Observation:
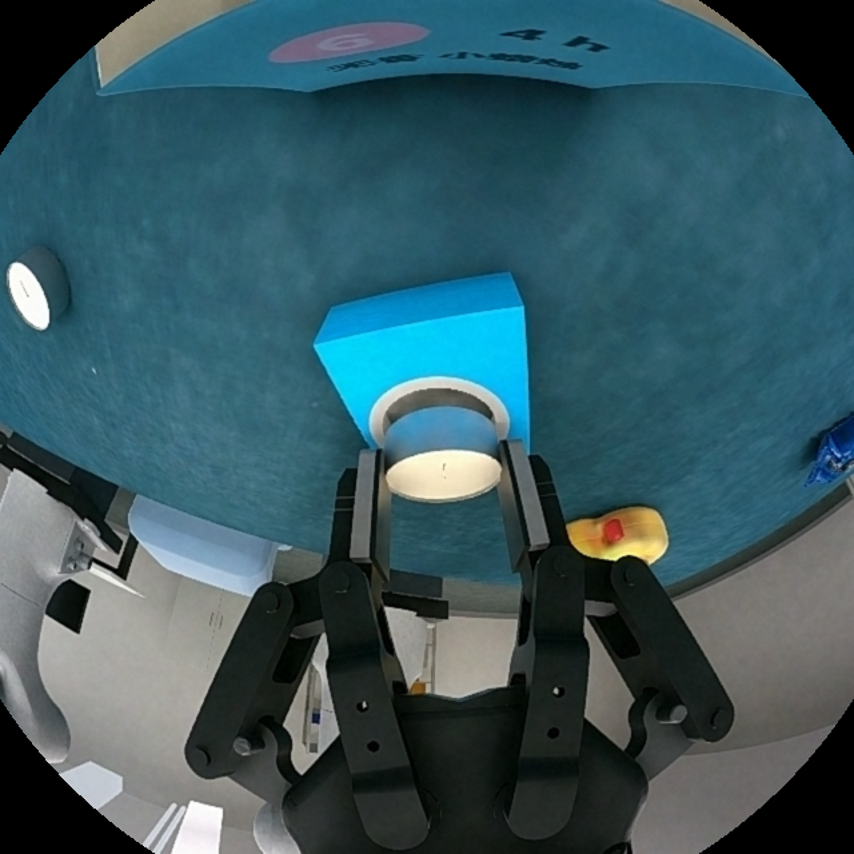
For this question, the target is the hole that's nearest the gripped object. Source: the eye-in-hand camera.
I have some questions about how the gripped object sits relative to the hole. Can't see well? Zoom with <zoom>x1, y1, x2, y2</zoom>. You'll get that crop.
<zoom>320, 310, 520, 510</zoom>
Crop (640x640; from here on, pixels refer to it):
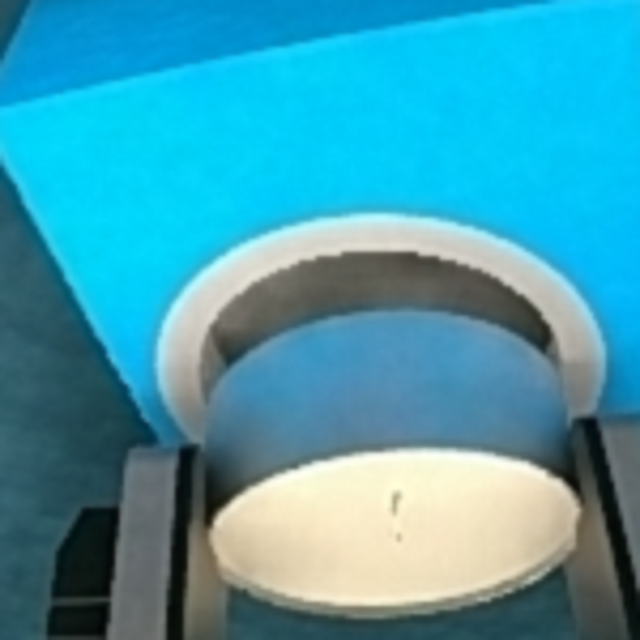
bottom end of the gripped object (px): [385, 417]
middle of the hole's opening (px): [380, 385]
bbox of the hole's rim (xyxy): [197, 252, 563, 490]
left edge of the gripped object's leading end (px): [207, 425]
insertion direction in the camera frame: [0.03, -0.76, 0.65]
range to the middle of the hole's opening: 12.1 cm
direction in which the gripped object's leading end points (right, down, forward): [-0.04, -0.82, 0.56]
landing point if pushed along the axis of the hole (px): [385, 387]

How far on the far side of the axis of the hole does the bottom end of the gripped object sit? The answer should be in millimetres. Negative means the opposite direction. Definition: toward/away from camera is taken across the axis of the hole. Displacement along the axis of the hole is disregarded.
0

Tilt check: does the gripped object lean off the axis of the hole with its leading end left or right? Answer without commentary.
left

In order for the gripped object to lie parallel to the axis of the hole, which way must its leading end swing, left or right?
right

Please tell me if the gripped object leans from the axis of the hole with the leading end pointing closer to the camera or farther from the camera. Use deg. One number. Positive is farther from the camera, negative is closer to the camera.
-7

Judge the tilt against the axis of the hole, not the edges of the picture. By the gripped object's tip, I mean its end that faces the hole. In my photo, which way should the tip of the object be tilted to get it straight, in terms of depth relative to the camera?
Away from the camera
